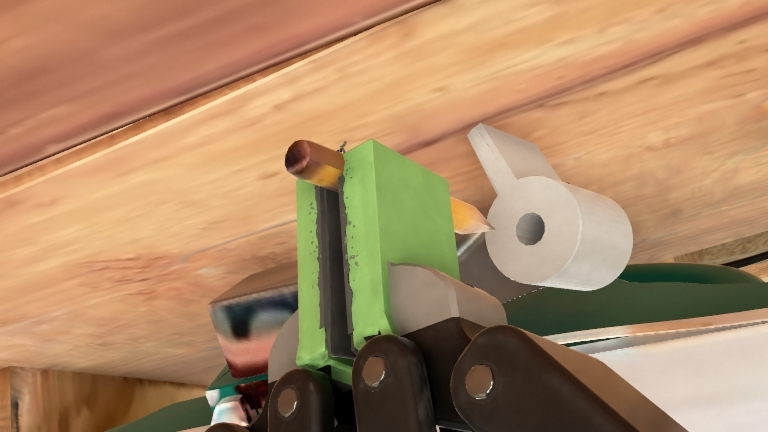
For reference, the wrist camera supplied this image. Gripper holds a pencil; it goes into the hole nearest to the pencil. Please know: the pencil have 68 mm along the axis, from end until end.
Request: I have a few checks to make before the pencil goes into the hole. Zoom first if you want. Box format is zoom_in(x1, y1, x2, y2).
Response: zoom_in(450, 180, 580, 310)
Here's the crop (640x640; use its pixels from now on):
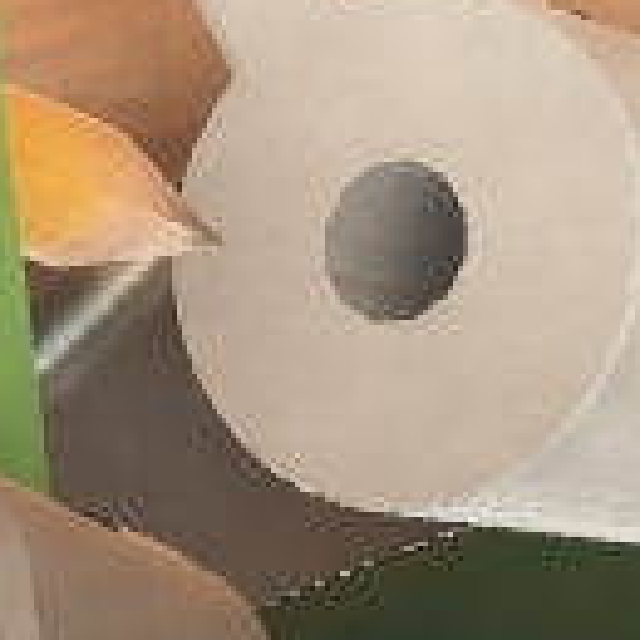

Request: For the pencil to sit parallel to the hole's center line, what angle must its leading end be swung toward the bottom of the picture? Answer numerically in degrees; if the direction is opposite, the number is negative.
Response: -5

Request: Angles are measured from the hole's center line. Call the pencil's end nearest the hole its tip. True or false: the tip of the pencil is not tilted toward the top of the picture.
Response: True
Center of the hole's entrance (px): [394, 241]
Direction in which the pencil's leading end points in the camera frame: [0.63, 0.21, 0.75]
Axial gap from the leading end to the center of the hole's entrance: 14.3 mm
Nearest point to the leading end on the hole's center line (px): [244, 207]
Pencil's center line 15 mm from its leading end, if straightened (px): [45, 208]
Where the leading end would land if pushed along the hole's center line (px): [374, 277]
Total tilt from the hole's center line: 5°
